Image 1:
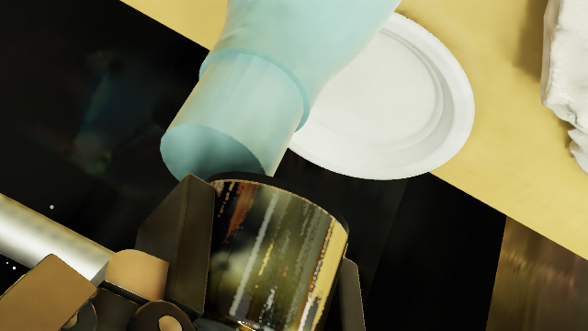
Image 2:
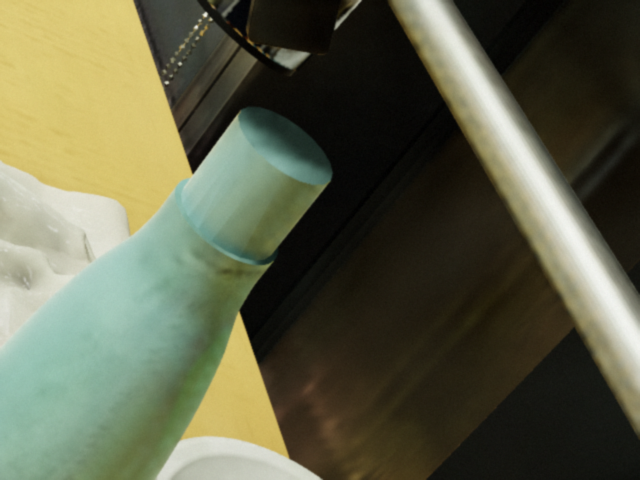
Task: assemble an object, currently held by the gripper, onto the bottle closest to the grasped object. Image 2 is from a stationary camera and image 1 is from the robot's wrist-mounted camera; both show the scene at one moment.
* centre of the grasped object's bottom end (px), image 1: (275, 211)
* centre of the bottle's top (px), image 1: (212, 167)
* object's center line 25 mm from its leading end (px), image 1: (240, 308)
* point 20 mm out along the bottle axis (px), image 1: (181, 223)
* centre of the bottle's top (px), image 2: (286, 144)
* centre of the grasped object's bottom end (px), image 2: (241, 31)
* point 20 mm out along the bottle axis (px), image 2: (327, 91)
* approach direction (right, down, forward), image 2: [-0.57, 0.70, 0.43]
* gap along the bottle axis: 18 mm
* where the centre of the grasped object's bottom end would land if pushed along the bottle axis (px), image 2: (207, 79)
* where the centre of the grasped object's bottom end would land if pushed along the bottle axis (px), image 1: (299, 157)
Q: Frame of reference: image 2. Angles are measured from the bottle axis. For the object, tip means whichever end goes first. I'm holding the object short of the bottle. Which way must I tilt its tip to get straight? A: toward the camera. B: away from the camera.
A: B
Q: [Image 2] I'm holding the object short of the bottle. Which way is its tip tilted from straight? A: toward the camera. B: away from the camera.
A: A
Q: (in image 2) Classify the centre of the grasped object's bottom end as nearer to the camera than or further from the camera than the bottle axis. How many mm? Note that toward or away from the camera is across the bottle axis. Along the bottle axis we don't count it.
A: further, 3 mm
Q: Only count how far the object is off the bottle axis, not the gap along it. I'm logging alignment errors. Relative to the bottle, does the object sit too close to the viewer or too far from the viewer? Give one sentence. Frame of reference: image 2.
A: It sits too far from the viewer.
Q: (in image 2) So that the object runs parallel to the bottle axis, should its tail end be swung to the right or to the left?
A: left
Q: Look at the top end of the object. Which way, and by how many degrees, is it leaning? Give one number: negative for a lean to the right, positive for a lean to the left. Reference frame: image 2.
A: -5°
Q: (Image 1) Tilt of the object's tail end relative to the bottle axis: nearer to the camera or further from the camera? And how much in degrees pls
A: further, 10°
